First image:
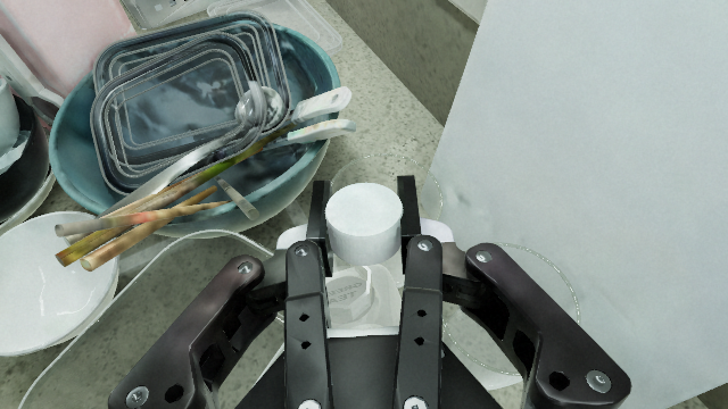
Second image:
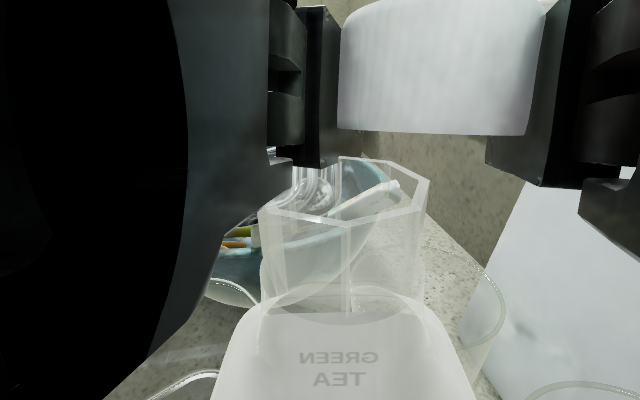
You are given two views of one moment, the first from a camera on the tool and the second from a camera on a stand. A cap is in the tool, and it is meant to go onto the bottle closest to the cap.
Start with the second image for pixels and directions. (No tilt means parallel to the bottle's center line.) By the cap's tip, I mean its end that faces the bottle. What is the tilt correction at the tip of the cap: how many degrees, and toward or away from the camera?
12° away from the camera

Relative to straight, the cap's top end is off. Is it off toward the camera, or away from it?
away

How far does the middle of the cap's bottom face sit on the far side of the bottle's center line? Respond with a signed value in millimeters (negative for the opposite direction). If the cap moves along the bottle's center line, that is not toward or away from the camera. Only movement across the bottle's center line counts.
16

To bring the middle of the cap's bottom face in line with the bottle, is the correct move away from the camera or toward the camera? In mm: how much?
toward, 16 mm

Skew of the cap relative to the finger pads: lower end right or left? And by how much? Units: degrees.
0°

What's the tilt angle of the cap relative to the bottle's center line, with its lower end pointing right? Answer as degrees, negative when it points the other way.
-1

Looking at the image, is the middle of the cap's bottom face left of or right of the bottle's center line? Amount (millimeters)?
right, 12 mm
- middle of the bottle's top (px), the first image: (341, 279)
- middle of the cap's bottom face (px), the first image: (365, 236)
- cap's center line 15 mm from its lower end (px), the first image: (363, 210)
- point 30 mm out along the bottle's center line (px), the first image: (332, 242)
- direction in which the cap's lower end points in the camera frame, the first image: [0.05, 0.72, 0.69]
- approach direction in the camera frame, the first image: [0.05, 0.56, 0.82]
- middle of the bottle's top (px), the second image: (341, 182)
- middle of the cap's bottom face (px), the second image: (422, 130)
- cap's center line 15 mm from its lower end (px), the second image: (433, 36)
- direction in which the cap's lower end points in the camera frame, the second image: [-0.03, 0.97, 0.25]
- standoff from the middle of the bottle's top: 4 mm
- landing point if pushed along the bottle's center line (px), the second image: (420, 152)
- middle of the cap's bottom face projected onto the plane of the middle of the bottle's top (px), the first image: (366, 241)

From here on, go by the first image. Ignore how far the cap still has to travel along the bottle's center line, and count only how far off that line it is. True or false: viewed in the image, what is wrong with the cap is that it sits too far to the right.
True

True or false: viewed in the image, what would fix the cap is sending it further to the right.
False

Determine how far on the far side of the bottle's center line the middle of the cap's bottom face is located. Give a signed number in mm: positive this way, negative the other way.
15

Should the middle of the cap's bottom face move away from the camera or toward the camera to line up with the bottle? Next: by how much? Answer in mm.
toward, 15 mm
